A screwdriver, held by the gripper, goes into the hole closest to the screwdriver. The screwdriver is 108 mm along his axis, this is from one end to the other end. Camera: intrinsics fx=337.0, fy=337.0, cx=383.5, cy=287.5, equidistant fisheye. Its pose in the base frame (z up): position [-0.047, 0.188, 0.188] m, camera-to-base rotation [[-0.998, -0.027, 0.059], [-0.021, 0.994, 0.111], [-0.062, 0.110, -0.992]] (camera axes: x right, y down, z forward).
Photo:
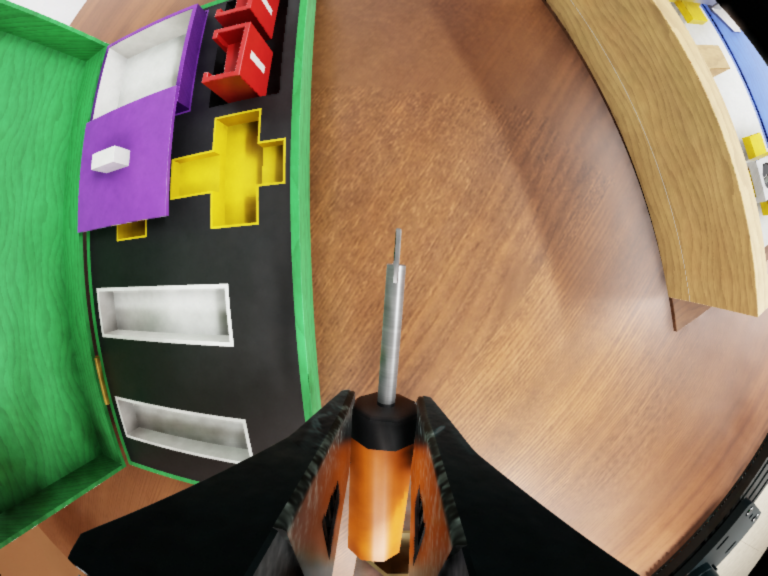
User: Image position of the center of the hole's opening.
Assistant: (400, 552)
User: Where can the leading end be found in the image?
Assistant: (374, 544)
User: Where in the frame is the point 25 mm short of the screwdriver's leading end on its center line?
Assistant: (378, 497)
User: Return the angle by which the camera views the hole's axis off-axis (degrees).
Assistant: 39 degrees
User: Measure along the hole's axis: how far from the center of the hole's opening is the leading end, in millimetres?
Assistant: 7.6 mm
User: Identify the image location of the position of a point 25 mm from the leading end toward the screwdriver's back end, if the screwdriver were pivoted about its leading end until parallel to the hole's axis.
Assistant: (370, 497)
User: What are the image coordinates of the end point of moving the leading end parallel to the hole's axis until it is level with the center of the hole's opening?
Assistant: (375, 556)
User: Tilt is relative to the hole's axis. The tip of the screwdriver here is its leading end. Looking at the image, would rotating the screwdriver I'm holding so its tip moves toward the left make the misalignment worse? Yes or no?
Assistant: Yes
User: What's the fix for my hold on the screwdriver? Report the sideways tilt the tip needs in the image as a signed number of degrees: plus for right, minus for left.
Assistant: 6°
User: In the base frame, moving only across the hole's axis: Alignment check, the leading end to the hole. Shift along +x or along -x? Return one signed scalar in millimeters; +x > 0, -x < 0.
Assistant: -9.3
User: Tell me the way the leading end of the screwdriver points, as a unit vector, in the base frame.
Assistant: [0.05, 1.00, 0.02]
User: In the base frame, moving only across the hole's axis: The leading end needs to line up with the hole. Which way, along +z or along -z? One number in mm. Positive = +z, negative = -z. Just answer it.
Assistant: -2.6
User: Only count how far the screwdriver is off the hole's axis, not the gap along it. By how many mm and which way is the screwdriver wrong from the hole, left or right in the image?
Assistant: 9.5 mm left
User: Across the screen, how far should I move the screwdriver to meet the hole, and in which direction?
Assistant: 9.5 mm to the right
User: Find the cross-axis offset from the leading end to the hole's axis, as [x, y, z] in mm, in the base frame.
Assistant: [-9.3, -0.5, -2.6]
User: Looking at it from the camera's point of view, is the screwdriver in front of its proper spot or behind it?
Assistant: front
